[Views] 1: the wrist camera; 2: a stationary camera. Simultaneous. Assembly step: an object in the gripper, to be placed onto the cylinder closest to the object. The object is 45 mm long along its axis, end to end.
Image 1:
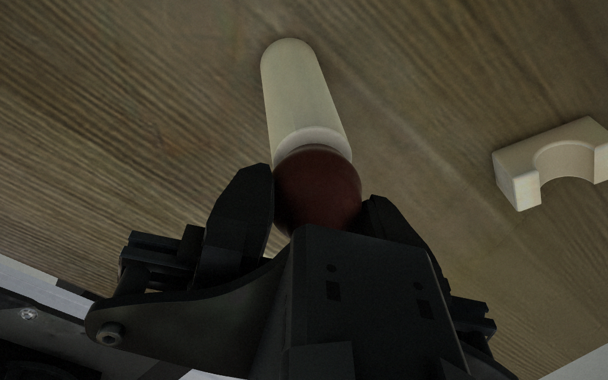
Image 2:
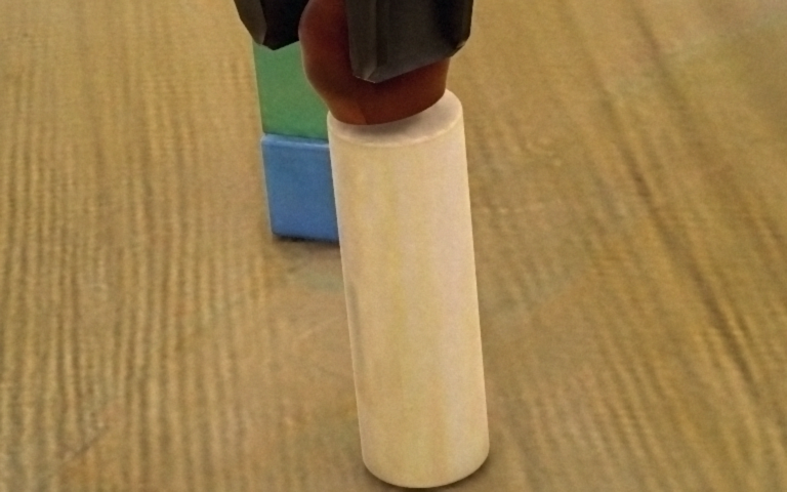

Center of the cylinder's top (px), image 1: (313, 163)
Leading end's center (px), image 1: (314, 172)
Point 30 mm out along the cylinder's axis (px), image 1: (326, 216)
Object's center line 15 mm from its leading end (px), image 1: (314, 199)
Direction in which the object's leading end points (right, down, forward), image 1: [0.01, -0.63, 0.78]
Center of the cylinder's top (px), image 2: (394, 109)
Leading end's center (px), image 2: (388, 98)
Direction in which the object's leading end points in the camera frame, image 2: [0.21, 0.88, 0.43]
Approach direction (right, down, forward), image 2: [0.08, 0.86, 0.50]
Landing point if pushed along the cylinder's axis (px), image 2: (389, 113)
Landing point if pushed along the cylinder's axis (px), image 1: (313, 167)
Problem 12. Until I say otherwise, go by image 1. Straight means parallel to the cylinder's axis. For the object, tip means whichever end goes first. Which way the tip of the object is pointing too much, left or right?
It points too much to the right.
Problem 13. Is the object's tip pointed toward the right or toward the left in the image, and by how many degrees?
Toward the right, 8°
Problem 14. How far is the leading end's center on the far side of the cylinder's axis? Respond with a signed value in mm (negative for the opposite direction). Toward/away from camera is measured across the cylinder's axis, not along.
1.7
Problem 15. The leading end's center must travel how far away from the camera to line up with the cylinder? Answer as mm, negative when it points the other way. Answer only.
-1.7
